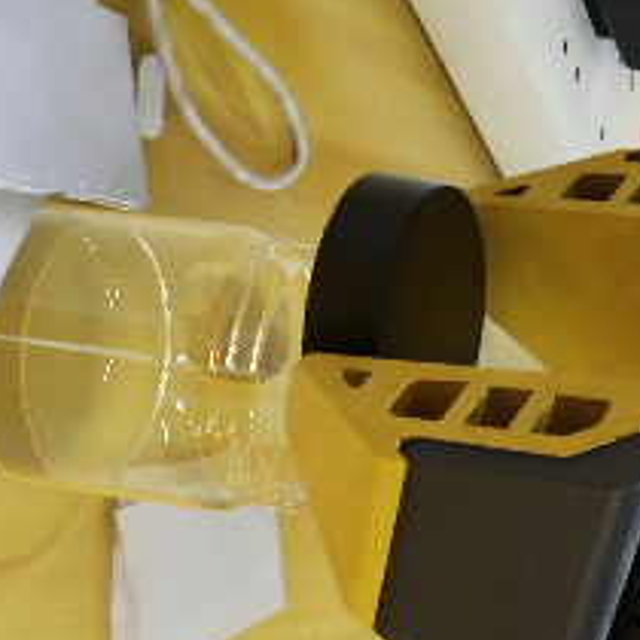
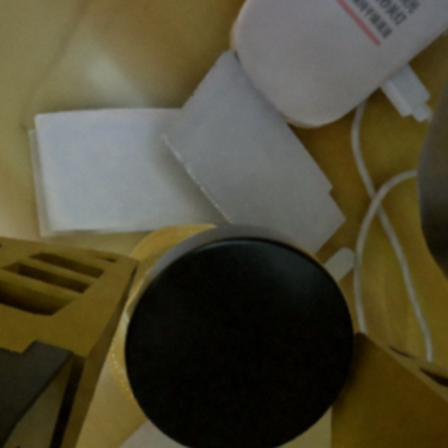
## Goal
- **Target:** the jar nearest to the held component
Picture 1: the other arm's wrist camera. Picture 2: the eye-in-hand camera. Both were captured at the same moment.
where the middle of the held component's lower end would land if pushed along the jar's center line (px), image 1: (317, 313)
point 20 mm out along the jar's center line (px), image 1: (421, 396)
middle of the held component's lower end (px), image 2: (236, 327)
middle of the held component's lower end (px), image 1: (359, 318)
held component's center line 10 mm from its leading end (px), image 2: (240, 345)
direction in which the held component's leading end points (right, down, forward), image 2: [-0.11, -0.22, 0.97]
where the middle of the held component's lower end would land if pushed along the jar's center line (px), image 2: (232, 316)
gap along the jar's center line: 7.6 mm
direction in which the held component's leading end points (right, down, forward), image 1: [-0.96, -0.20, 0.20]
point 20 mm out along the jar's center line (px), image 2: (202, 384)
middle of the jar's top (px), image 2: (198, 346)
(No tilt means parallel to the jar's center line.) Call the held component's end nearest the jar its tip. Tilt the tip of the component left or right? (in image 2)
Left
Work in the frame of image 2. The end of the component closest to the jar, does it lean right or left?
It leans right.
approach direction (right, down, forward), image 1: [-0.96, -0.15, 0.23]
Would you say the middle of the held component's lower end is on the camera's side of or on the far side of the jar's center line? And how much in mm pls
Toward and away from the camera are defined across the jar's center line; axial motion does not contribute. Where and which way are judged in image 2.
5.6 mm to the camera's side
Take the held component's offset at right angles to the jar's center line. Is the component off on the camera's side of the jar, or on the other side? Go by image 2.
the camera's side
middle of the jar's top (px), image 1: (313, 381)
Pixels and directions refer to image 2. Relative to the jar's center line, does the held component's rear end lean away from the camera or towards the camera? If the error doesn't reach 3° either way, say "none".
none
